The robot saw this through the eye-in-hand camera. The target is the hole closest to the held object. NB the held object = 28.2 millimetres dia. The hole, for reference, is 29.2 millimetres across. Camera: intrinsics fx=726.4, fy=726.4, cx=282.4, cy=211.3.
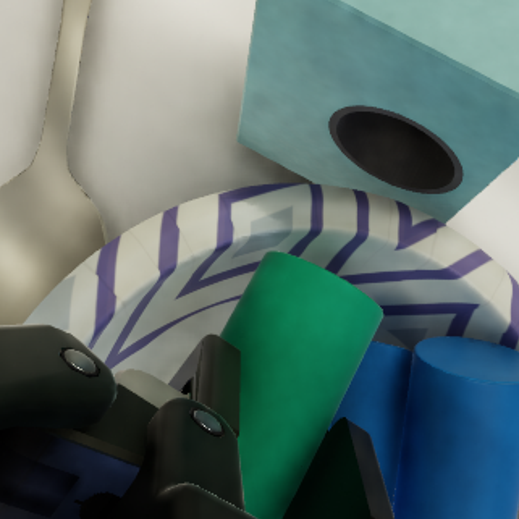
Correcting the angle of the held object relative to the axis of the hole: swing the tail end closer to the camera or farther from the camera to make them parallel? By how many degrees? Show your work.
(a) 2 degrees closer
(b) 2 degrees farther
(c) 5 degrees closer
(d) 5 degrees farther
If it were straight, the held object would be seen about 74° from end-on
It's seen about 79° from end-on
Its tail end leans 79 - 74 = 5° farther from the camera, so its leading end points closer to the camera
Final answer: c
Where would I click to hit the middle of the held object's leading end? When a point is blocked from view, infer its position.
[324, 283]
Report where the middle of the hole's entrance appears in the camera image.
[393, 152]
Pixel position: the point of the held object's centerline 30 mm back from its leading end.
[256, 412]
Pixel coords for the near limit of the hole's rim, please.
[408, 123]
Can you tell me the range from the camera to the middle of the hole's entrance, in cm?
16.8 cm
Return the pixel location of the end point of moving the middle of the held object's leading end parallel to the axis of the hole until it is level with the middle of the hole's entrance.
[392, 151]
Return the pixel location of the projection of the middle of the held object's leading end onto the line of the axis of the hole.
[326, 284]
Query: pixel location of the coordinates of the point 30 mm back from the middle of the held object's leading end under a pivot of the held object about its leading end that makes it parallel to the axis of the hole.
[257, 412]
